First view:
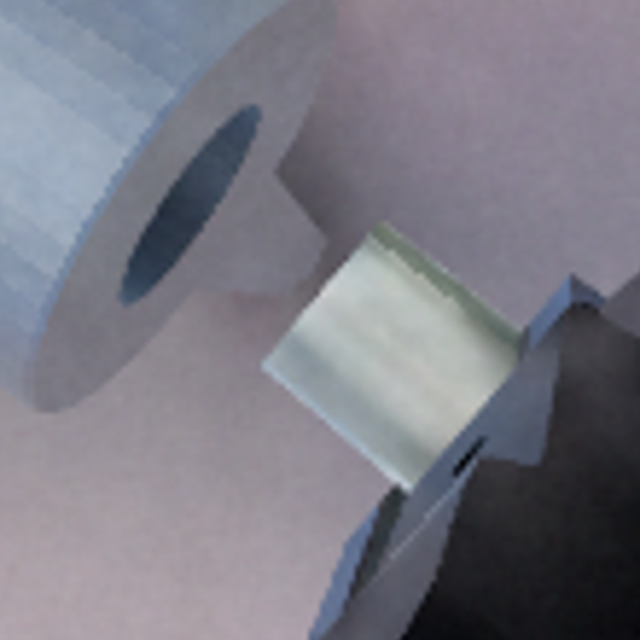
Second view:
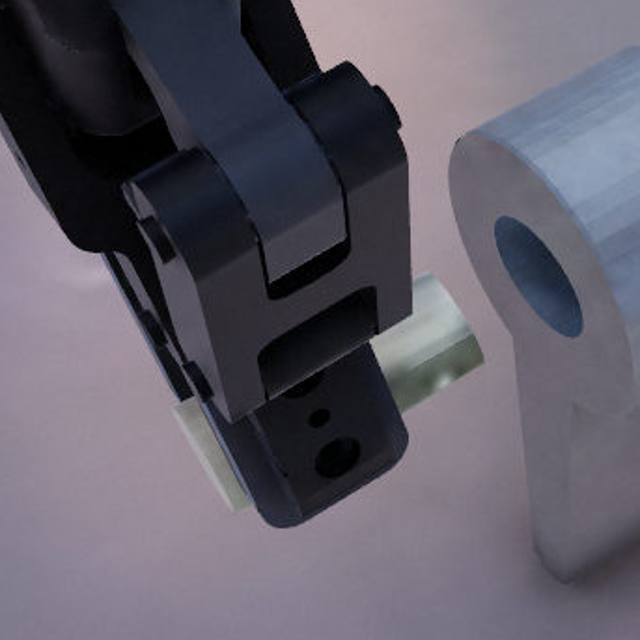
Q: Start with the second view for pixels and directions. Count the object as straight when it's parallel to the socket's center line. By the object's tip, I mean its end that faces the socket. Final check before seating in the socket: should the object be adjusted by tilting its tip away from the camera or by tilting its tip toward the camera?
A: It should be adjusted by tilting its tip 10° away from the camera.
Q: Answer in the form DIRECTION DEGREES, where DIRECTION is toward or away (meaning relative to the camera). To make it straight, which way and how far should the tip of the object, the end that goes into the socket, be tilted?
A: away 10
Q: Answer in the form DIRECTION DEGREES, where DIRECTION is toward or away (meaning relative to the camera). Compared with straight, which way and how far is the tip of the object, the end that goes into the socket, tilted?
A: toward 10
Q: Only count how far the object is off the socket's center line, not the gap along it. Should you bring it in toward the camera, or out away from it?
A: Out away from it
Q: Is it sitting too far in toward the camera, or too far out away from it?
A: Too far in toward the camera
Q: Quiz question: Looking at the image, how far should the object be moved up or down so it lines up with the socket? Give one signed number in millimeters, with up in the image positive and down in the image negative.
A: -0.7 mm
